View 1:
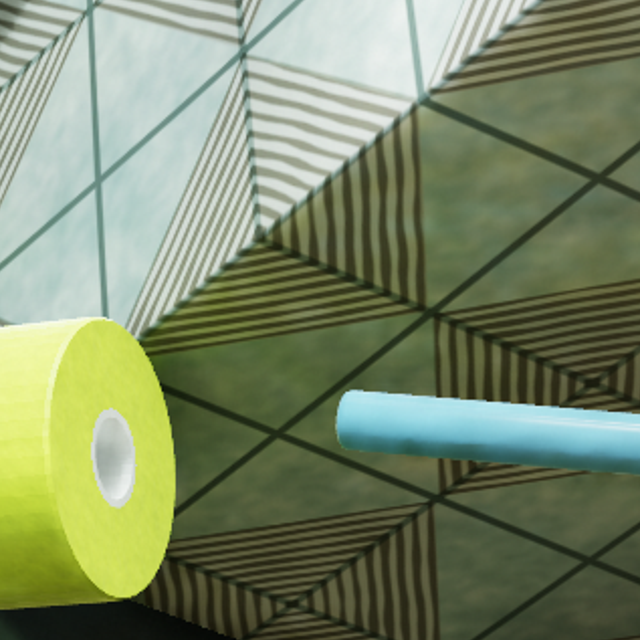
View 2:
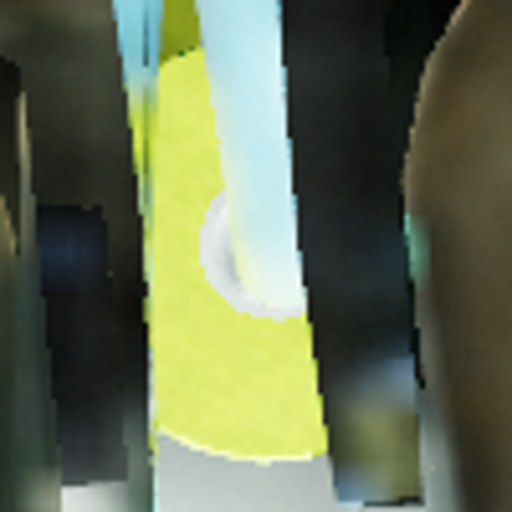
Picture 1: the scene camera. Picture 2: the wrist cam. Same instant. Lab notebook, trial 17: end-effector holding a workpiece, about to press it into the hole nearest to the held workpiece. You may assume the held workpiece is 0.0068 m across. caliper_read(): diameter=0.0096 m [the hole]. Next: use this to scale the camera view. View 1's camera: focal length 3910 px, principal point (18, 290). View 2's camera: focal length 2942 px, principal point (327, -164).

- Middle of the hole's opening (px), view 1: (114, 458)
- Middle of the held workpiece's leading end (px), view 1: (341, 419)
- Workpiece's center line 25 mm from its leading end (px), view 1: (558, 438)
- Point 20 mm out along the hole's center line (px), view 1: (270, 443)
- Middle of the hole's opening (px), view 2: (273, 244)
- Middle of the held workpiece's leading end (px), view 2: (286, 262)
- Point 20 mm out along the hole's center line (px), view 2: (306, 239)
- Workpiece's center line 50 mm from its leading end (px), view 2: (272, 66)
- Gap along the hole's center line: 28.1 mm
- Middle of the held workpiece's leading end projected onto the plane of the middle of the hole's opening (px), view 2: (243, 266)
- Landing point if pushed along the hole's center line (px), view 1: (120, 440)
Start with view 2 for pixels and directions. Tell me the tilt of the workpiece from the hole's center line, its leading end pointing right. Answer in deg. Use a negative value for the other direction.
8
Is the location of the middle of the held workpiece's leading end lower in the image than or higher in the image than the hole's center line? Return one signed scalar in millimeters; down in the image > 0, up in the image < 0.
1.7
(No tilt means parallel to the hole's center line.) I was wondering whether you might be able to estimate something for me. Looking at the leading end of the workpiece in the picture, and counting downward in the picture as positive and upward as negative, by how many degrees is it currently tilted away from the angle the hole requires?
+11°
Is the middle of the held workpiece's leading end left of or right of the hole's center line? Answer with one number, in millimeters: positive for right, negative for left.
-2.4
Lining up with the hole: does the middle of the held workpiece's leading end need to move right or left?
Right
